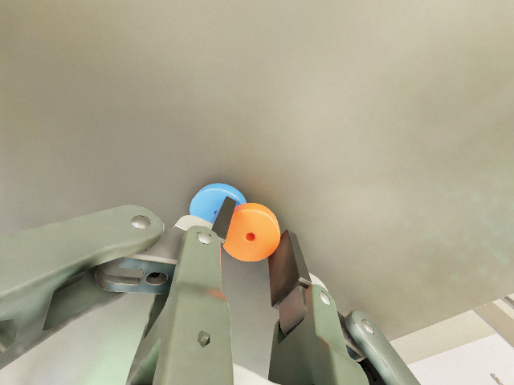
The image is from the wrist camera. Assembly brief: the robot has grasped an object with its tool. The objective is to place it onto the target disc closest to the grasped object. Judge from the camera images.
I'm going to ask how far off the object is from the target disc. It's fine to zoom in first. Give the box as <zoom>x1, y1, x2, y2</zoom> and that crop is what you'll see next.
<zoom>170, 90, 370, 290</zoom>
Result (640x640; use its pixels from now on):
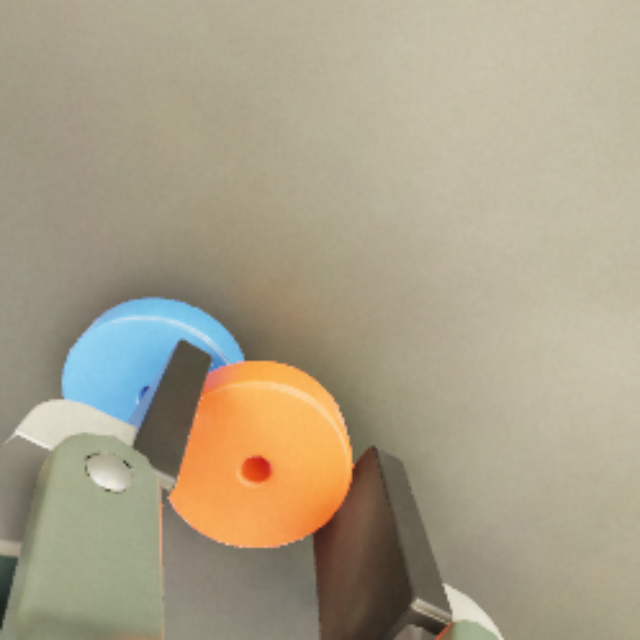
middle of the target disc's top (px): (153, 399)
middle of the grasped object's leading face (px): (257, 441)
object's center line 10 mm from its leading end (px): (256, 471)
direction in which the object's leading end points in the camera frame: [-0.01, -0.36, 0.93]
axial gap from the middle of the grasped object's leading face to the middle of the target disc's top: 2.0 mm
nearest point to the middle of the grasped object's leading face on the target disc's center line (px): (150, 404)
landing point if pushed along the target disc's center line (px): (257, 435)
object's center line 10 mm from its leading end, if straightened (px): (254, 474)
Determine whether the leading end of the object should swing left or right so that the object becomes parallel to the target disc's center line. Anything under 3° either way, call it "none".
none
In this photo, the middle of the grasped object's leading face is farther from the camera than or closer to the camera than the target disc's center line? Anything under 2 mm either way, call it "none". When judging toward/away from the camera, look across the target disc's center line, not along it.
farther
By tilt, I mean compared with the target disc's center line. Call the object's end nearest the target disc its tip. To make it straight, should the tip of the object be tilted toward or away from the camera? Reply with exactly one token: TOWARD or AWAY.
TOWARD
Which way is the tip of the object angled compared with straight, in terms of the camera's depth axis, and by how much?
Away from the camera, 3°
